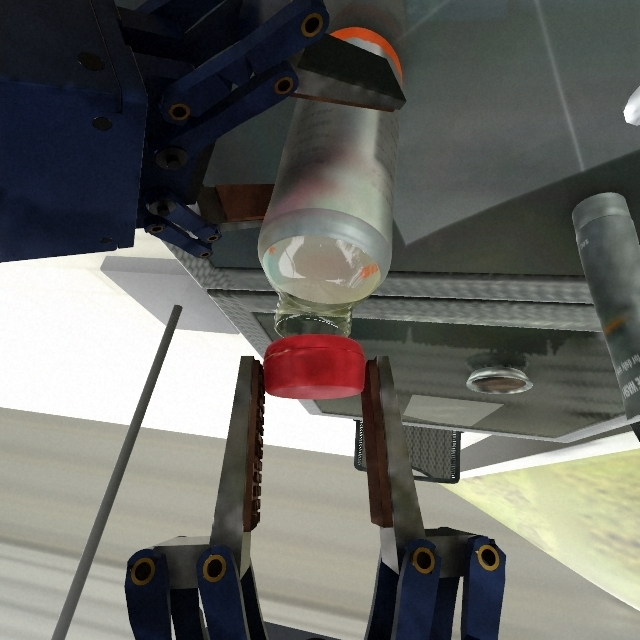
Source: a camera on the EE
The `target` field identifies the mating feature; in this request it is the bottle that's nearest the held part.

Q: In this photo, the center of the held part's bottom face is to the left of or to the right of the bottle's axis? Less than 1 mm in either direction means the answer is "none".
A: right

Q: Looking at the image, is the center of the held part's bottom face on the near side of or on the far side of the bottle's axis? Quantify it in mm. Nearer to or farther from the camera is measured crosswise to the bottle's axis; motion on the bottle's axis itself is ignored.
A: 0 mm

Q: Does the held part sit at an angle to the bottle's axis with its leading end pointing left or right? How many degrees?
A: 10 deg left

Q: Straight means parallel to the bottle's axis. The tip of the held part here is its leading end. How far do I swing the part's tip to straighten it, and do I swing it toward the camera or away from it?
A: 5°, away from the camera

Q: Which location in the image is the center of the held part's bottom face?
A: x=314, y=347

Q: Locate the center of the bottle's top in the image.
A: x=310, y=334

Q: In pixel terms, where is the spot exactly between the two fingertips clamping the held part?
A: x=314, y=367

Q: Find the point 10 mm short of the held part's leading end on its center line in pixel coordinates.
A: x=314, y=372

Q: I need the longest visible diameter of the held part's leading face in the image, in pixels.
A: 95

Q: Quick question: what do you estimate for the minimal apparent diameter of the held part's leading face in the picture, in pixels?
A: 26

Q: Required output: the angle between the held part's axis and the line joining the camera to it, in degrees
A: 74

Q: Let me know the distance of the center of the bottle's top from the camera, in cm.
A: 14.0 cm

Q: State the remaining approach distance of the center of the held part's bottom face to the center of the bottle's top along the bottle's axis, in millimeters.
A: 6 mm

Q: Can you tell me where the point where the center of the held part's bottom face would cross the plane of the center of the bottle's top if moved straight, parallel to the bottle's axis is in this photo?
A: x=316, y=334
